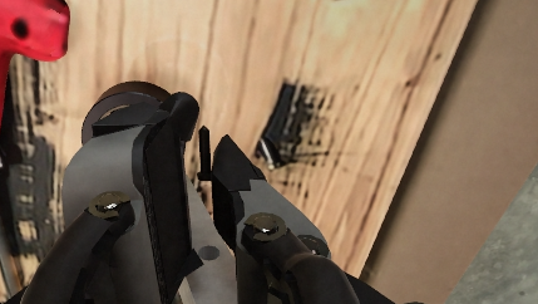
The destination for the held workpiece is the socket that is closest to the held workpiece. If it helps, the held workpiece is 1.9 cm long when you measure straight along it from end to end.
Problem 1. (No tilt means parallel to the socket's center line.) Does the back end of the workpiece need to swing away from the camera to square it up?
No
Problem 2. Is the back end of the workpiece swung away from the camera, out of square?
Yes
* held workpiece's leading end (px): [206, 178]
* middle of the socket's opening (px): [208, 252]
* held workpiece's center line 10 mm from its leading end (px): [204, 150]
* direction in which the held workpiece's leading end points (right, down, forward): [0.07, 0.97, 0.24]
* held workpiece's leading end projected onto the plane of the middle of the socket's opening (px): [210, 252]
